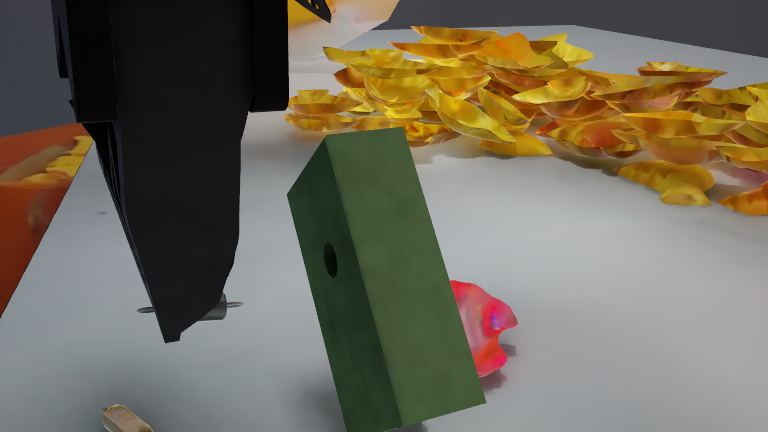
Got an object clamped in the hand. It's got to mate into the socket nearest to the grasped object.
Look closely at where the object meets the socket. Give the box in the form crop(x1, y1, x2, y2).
crop(130, 92, 470, 432)
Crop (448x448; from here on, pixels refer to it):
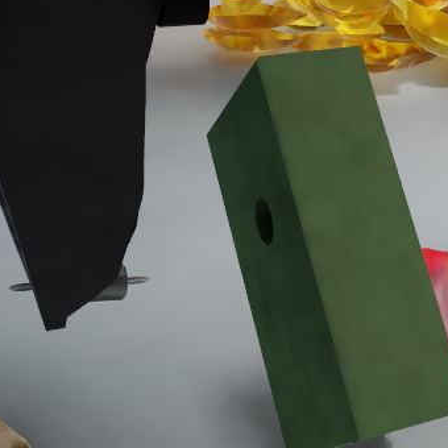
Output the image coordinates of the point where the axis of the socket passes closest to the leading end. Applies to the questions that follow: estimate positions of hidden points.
(144,242)
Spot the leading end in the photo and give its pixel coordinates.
(150,279)
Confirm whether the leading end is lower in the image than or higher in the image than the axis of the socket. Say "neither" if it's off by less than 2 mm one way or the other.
lower
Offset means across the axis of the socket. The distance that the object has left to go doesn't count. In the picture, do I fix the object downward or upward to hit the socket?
Fix it upward in the picture.
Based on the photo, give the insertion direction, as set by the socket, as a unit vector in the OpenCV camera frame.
[0.90, -0.14, 0.42]
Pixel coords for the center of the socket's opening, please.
(264,221)
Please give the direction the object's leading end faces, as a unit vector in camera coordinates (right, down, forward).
[0.89, -0.01, 0.45]
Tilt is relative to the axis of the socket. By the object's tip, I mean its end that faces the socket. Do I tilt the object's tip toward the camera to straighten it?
Yes.
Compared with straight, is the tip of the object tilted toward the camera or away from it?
The tip is tilted 3° away from the camera.
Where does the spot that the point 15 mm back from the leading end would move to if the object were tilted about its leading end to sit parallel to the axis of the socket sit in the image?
(71,294)
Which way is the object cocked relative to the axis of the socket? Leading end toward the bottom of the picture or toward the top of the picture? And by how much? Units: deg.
7 degrees down
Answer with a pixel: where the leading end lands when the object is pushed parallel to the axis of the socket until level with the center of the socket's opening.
(269,256)
